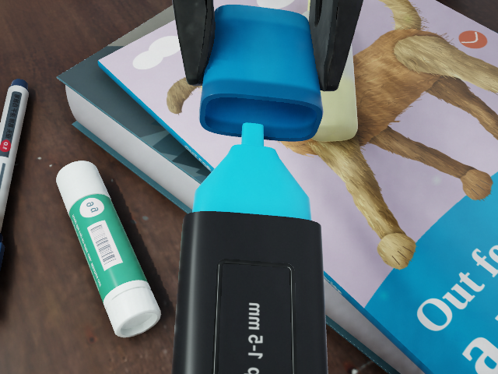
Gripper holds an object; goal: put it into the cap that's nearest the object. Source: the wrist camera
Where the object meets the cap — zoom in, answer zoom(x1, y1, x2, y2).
zoom(130, 50, 380, 300)
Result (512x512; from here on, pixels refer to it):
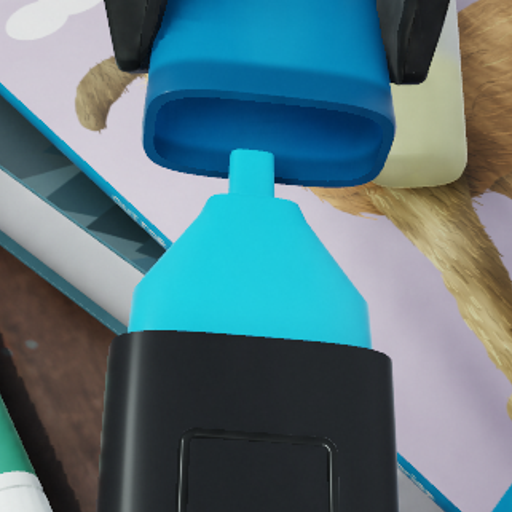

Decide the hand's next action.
Swing the object's back end 8 degrees nearer to the camera, pivoting on its leading end. Shift the object 2 mm to the right. Then push it straight in.
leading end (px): (251, 150)
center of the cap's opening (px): (267, 140)
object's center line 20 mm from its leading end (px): (249, 316)
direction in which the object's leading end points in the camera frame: [0.02, -0.88, 0.48]
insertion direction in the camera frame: [0.01, -0.81, 0.59]

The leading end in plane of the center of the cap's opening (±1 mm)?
yes
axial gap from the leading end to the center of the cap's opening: 1 mm
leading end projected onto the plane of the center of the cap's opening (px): (251, 145)
